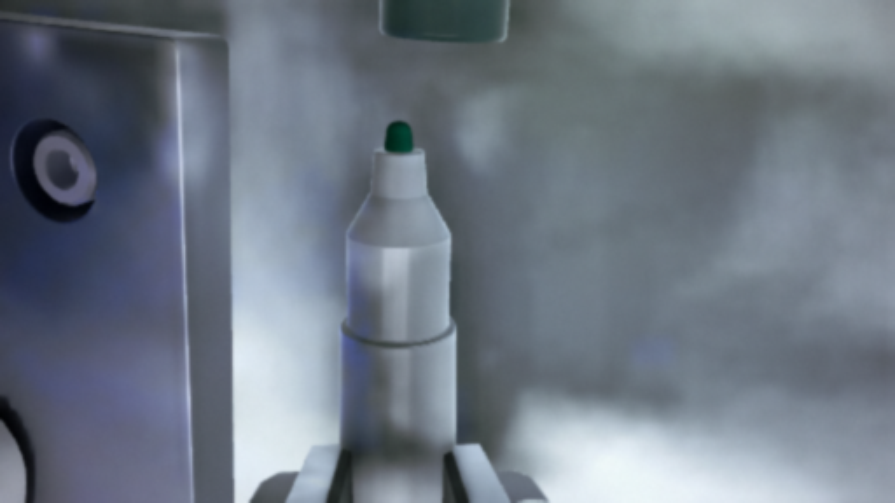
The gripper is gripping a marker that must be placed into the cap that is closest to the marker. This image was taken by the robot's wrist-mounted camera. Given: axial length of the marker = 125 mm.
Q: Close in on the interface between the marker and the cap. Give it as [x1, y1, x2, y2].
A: [190, 0, 570, 380]
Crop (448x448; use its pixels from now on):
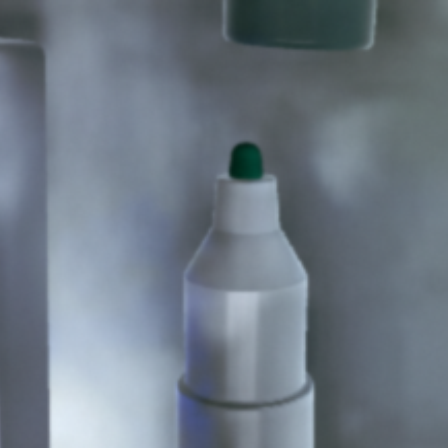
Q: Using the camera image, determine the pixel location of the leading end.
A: [246, 142]
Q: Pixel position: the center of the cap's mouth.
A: [298, 42]
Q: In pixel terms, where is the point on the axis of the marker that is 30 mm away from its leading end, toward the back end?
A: [244, 380]
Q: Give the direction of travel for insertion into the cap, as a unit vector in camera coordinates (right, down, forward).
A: [0.05, -0.94, -0.33]
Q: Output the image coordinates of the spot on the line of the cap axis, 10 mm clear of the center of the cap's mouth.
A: [293, 130]
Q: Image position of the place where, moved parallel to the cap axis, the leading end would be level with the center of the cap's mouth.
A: [249, 40]
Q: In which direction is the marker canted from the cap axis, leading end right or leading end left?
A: Left
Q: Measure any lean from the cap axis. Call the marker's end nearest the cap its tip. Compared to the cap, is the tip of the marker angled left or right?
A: Left.
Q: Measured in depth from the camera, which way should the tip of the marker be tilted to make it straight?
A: Toward the camera
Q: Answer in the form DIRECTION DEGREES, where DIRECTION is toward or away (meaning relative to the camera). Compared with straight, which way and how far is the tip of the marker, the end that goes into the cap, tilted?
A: away 3
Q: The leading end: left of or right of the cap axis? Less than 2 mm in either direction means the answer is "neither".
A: Left
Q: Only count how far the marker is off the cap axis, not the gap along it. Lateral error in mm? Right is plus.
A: -5.5 mm
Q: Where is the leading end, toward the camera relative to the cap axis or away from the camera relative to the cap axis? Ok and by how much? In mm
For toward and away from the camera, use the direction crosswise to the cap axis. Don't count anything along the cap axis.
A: Can't tell exactly from this view: probably between 5.0 mm toward and 6.0 mm away. A closer look or another angle would help.
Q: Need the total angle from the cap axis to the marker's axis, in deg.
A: 3°
